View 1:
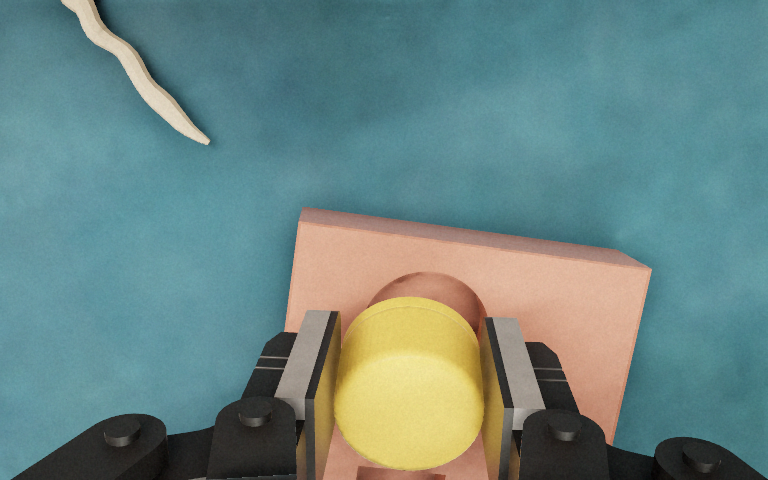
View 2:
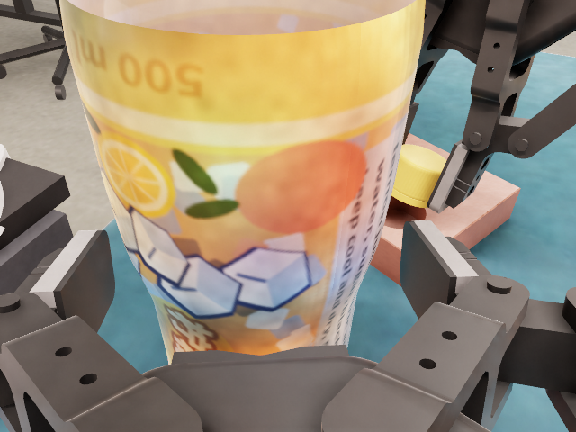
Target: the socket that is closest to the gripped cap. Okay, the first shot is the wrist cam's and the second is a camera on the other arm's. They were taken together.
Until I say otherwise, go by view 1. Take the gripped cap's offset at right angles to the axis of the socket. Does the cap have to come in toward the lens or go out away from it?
out
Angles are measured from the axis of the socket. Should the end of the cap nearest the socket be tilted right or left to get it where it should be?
left
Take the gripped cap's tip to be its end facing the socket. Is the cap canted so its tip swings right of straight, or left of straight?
Right
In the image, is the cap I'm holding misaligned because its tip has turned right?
Yes
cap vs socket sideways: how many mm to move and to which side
4.8 mm, right
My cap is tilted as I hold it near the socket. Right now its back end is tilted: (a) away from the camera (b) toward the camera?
a
